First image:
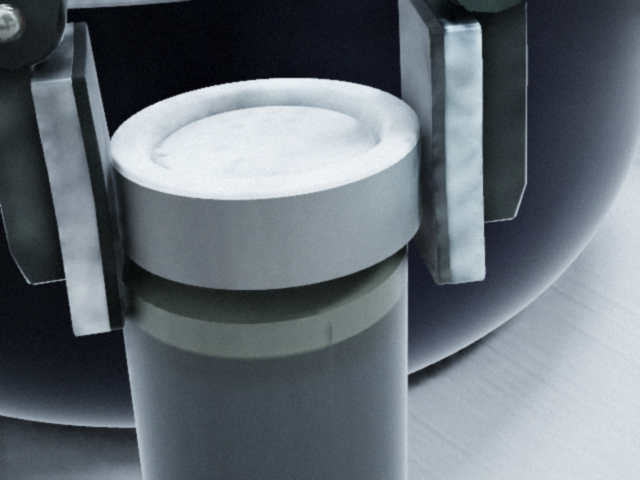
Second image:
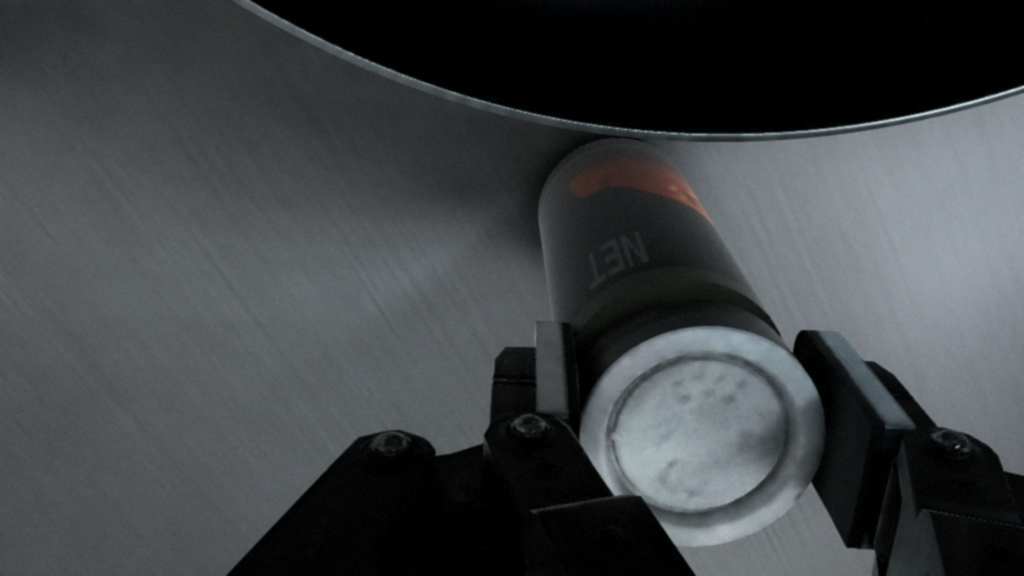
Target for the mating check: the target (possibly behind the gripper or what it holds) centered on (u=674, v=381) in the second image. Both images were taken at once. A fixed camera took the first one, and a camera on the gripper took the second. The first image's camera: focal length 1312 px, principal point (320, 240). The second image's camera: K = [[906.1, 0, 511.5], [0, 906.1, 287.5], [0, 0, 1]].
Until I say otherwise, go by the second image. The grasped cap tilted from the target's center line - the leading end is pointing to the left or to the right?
Left
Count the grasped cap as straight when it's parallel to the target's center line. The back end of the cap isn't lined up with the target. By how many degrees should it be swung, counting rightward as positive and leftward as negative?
-2°
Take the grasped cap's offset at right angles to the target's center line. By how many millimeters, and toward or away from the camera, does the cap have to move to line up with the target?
3 mm toward the camera.
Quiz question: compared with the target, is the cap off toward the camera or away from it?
Away from it
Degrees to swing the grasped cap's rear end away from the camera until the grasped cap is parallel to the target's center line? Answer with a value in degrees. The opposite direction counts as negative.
5
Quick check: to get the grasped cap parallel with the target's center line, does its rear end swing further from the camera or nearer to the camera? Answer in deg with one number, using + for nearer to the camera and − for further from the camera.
-5
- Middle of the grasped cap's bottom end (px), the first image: (271, 218)
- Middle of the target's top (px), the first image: (260, 239)
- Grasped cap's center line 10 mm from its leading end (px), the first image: (265, 149)
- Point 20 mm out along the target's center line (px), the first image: (250, 108)
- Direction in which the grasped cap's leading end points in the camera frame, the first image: [0.06, 0.90, 0.44]
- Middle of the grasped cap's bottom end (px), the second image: (685, 406)
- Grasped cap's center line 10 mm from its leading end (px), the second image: (697, 434)
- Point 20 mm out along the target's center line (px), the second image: (696, 447)
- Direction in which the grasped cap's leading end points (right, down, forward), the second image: [-0.01, -0.34, 0.94]
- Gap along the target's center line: 5 mm
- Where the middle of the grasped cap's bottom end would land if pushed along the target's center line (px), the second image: (681, 392)
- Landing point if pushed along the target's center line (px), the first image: (273, 247)
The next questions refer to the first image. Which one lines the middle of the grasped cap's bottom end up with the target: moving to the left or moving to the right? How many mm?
Left, 2 mm
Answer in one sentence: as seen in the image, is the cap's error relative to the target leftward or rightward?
Its error is rightward.
